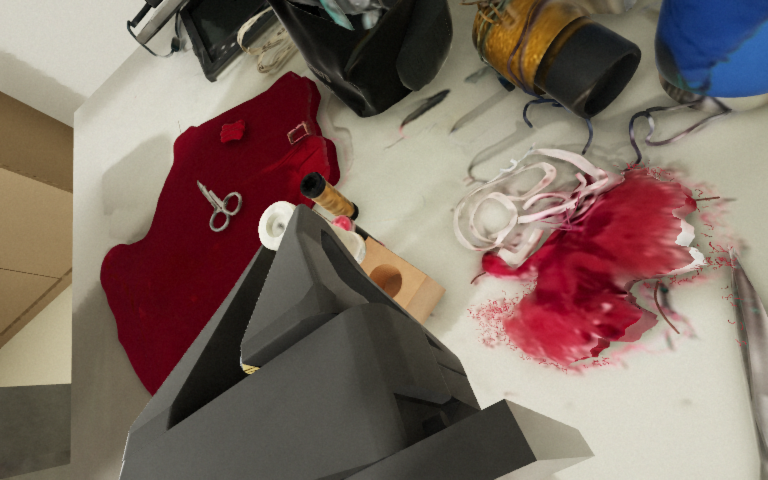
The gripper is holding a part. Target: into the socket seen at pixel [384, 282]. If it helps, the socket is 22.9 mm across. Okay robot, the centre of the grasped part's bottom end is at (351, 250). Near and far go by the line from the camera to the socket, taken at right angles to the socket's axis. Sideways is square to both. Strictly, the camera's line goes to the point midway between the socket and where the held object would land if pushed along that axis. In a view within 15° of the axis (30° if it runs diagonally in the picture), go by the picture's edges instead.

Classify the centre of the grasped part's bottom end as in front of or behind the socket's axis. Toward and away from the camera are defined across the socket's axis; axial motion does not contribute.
Behind

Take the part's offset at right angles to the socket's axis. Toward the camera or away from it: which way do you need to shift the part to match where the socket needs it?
Toward

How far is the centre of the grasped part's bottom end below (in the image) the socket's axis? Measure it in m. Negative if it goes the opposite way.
-0.007

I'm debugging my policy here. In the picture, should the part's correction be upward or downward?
Downward

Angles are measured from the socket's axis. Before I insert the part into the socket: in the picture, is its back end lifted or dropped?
Dropped

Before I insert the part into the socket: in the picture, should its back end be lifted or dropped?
Lifted
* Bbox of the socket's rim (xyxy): [367, 263, 402, 300]
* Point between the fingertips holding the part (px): (295, 229)
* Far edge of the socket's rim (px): (370, 273)
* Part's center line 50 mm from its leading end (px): (288, 228)
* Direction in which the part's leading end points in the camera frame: [0.42, 0.21, 0.88]
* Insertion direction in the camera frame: [0.40, 0.32, 0.86]
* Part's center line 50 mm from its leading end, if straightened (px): (291, 214)
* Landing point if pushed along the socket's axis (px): (376, 265)
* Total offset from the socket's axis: 0.013 m
